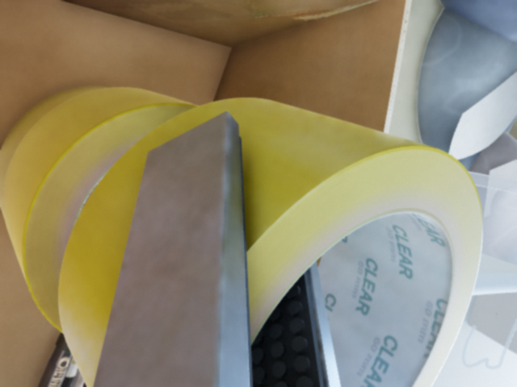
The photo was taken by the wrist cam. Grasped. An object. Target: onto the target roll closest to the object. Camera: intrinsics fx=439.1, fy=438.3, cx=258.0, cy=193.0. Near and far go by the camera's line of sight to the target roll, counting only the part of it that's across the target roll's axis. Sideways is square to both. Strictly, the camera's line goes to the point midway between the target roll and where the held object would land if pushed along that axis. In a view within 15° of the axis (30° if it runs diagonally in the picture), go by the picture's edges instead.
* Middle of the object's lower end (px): (230, 259)
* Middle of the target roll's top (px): (170, 235)
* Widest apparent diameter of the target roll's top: 274 px
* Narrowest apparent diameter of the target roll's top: 226 px
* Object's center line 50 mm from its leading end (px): (328, 339)
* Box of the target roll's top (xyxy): [22, 102, 275, 352]
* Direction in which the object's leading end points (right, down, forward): [-0.60, -0.33, 0.73]
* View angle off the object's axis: 44.9°
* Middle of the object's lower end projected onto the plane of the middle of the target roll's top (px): (173, 214)
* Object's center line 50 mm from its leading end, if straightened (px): (324, 334)
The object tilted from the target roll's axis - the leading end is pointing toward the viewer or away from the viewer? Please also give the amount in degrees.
Toward, 3.4°
